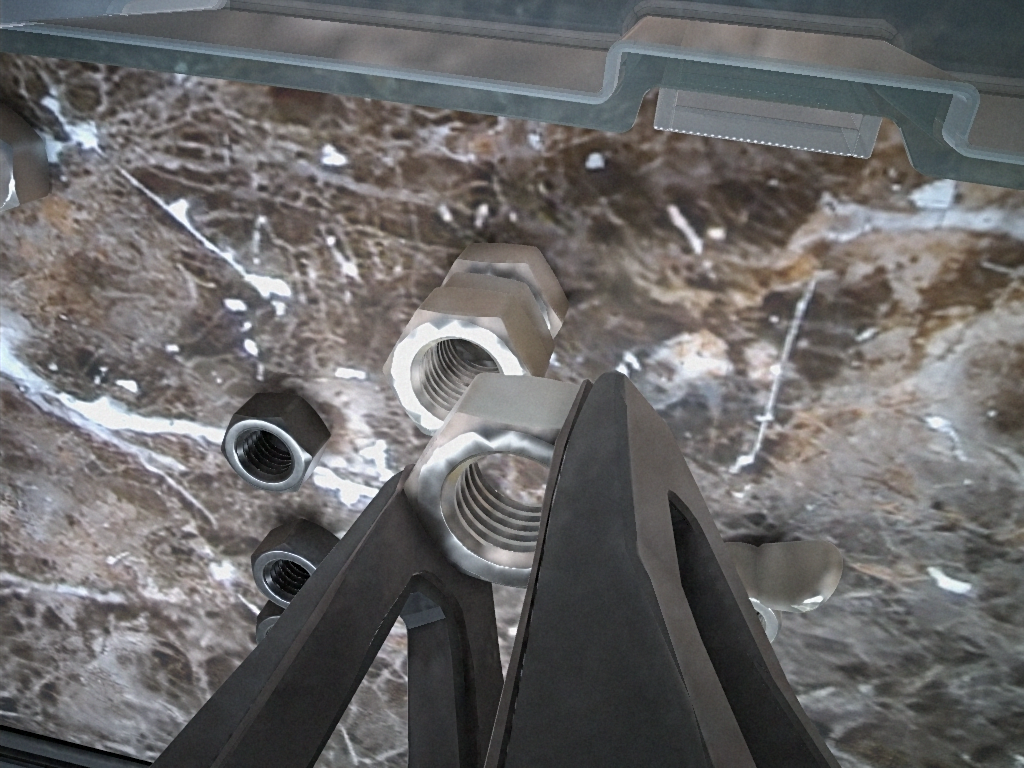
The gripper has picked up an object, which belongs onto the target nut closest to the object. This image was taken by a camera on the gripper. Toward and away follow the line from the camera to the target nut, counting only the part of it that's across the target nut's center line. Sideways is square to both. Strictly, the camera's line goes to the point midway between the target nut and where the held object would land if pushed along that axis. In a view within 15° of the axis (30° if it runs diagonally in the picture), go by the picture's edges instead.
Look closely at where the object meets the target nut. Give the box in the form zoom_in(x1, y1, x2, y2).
zoom_in(300, 170, 860, 730)
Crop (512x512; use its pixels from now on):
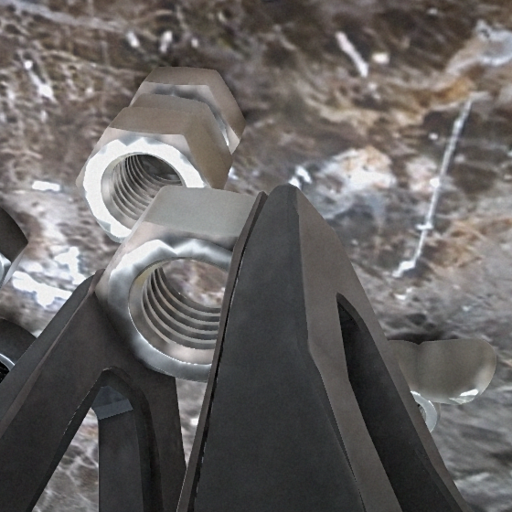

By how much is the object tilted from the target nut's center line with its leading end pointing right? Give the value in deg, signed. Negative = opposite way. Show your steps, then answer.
Leading end at [210, 260]
10 mm back along its center line: [195, 301]
If it were straight, that would be at [196, 302]
The difference has a component of 0.7 px left
At about 7.65 px/mm, that's 0.7 / 7.65 = 0.1 mm
Its rear end leans asin(0.1 / 10) = 1° that way, so its leading end points right
Final answer: 1

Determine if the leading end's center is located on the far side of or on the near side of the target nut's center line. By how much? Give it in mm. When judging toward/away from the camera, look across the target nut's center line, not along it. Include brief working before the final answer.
Leading end at [210, 260], target nut at [143, 194]
Gap along the axis ≈ 24.0 mm
Pushed straight on, it lands at [237, 184]
Its miss has a component of 48.9 px to the near side
Scale that way ≈ 4.9 px/mm
Offset = 48.9 / 4.9 = 10.0 mm
Final answer: 10.0 mm to the near side
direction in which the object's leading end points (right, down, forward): [0.22, -0.46, 0.86]
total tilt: 1 degree
